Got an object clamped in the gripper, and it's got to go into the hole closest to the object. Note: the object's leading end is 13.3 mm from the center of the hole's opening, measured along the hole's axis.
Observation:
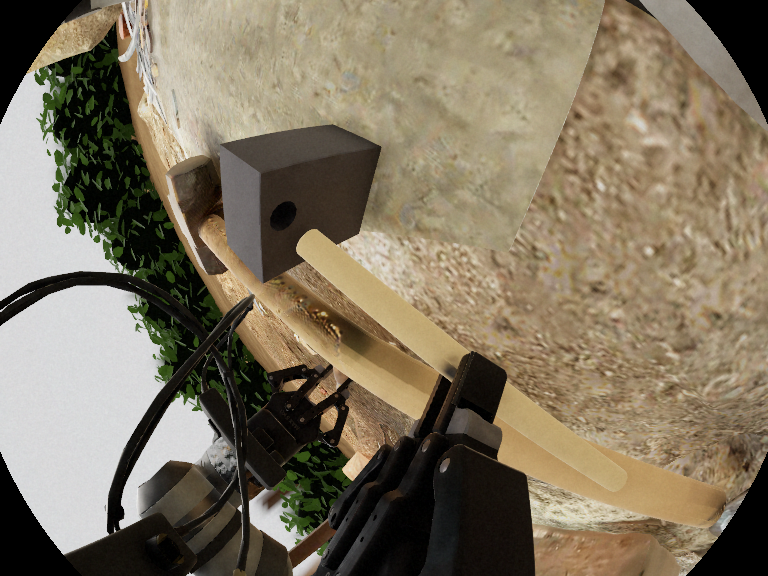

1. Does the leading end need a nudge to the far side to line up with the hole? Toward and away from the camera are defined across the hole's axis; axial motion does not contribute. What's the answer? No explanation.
no

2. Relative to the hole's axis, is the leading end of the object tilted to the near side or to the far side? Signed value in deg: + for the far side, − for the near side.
-13.2

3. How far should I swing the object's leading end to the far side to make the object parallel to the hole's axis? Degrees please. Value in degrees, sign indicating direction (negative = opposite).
13.2
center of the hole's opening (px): [283, 216]
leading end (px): [305, 239]
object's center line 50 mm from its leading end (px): [391, 308]
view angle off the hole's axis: 48.1°
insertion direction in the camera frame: [-0.75, -0.59, 0.30]
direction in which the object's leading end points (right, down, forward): [-0.78, -0.62, 0.07]
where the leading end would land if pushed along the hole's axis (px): [288, 225]
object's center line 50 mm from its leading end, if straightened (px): [388, 307]
